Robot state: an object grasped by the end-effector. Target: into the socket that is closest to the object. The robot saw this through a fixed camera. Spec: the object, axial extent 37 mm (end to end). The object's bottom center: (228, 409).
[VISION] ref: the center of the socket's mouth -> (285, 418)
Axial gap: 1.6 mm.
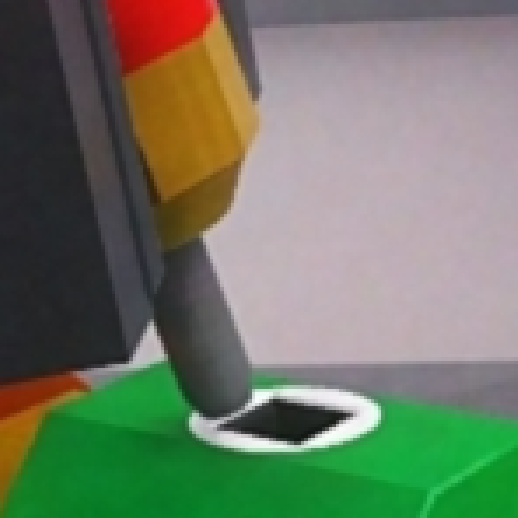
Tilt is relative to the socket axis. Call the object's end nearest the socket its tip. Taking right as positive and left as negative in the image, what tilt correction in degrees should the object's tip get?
-17°
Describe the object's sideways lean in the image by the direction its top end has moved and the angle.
Left, 17°
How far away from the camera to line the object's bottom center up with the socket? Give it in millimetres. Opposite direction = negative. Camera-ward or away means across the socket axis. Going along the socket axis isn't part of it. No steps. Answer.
2
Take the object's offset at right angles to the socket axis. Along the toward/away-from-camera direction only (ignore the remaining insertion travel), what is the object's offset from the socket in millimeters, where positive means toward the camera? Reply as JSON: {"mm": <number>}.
{"mm": 2}
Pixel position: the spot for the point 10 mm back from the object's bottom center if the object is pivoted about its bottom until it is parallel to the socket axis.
(219, 263)
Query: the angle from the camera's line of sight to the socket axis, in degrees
71 degrees
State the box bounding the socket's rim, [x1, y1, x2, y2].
[215, 396, 354, 441]
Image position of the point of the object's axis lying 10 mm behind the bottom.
(175, 274)
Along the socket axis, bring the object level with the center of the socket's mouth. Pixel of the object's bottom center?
(229, 431)
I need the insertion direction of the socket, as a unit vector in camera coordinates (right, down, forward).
[0.07, 0.95, 0.31]
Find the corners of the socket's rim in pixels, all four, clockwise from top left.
(215, 424), (274, 396), (354, 412), (296, 441)
